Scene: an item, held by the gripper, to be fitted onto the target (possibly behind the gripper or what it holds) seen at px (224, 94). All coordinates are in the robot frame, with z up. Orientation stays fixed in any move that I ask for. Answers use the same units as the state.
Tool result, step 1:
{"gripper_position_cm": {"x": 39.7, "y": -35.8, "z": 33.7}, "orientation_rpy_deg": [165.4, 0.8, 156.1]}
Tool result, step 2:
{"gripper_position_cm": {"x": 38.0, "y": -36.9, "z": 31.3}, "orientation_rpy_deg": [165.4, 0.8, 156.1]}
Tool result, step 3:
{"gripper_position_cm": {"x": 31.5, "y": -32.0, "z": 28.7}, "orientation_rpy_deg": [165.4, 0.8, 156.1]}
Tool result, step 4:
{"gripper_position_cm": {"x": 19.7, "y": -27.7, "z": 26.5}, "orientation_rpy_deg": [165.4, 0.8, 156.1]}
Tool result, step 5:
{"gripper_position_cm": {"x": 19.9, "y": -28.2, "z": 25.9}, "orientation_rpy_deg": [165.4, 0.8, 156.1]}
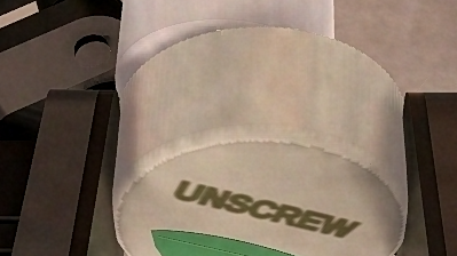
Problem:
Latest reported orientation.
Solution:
[165.4, 0.8, 156.1]
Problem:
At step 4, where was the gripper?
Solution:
{"x": 19.7, "y": -27.7, "z": 26.5}
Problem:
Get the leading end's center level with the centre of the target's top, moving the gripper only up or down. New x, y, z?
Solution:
{"x": 19.9, "y": -28.2, "z": 25.6}
